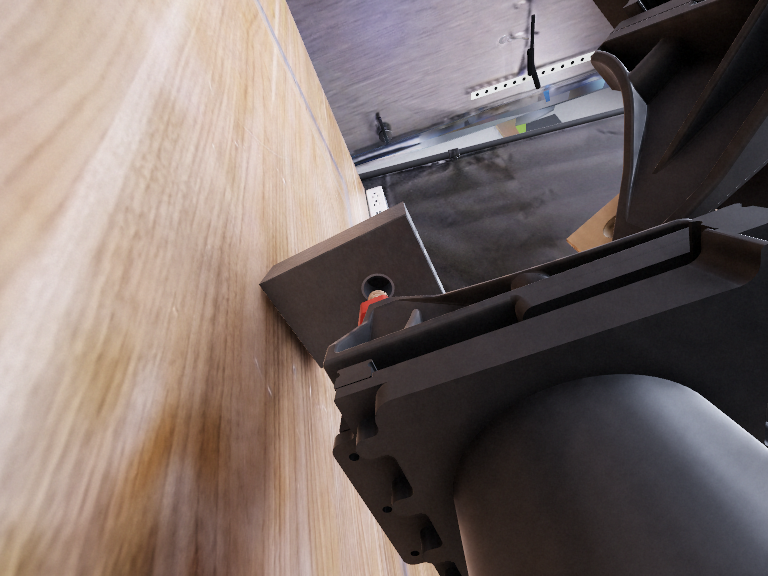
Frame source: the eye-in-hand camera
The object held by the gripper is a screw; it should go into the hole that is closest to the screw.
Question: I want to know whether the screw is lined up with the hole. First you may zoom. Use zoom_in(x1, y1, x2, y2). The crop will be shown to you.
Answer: zoom_in(350, 240, 450, 340)
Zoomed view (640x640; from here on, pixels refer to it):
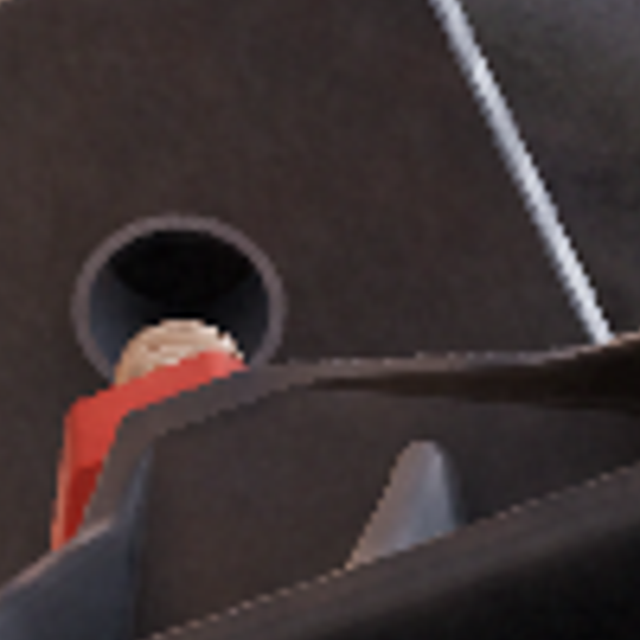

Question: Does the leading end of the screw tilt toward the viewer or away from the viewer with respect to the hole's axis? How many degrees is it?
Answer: 3° away

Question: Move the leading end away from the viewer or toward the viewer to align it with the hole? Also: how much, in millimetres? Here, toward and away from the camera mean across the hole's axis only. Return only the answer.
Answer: 3.2 mm toward

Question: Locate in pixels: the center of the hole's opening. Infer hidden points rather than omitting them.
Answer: (178, 311)

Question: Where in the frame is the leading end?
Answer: (179, 375)

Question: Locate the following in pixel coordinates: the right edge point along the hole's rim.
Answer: (270, 314)

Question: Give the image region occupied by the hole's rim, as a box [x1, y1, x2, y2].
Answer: [87, 228, 270, 391]

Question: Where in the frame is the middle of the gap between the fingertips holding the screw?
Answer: (252, 516)

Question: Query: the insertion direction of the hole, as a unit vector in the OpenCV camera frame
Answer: [0.00, -0.45, 0.89]

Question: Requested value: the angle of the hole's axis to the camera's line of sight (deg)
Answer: 27

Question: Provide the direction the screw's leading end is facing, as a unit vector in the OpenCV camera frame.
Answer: [-0.08, -0.40, 0.91]

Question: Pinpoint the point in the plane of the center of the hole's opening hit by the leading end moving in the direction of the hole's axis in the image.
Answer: (180, 341)

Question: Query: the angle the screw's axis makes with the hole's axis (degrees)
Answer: 5
